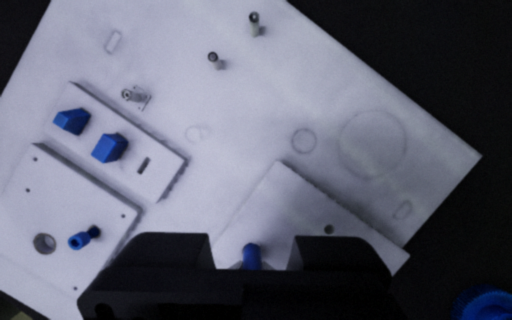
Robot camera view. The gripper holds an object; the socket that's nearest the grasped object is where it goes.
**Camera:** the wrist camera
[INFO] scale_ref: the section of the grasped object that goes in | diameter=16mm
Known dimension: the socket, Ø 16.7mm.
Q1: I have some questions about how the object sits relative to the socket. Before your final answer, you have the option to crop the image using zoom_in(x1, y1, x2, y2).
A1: zoom_in(180, 210, 280, 310)
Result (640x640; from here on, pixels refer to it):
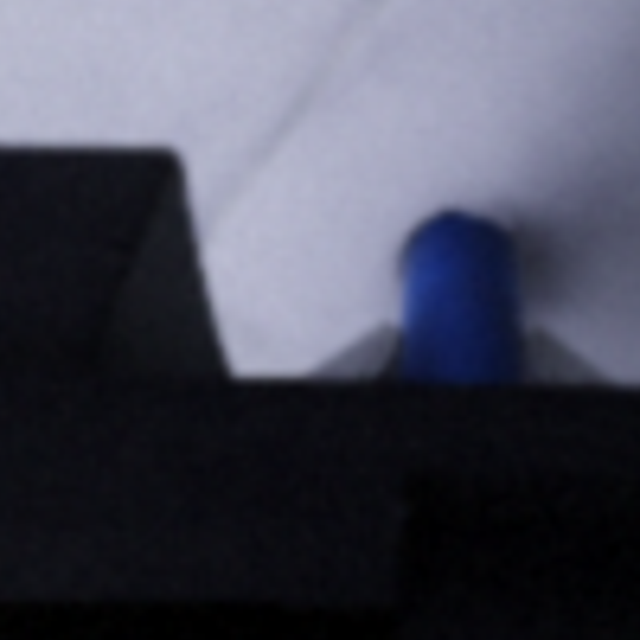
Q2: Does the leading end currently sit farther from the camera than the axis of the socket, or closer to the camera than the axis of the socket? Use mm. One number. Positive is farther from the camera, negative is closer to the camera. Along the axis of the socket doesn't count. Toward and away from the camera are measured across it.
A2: -1.6
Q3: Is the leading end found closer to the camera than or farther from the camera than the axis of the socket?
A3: closer
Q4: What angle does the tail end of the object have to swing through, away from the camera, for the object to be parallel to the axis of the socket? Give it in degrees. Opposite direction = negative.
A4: 0
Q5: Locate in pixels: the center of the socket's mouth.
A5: [460, 267]
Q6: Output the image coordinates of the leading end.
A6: [463, 265]
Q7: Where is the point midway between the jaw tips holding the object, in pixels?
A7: [455, 356]
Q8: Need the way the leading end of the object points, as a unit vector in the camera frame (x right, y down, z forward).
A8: [0.00, -0.13, 0.99]
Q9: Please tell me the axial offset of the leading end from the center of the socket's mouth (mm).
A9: 1.8
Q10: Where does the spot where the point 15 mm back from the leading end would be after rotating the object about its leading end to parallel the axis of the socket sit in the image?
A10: [460, 335]
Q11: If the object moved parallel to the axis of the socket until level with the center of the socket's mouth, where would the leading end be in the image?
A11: [463, 257]
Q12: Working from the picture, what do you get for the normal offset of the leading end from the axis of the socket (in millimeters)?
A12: 1.7
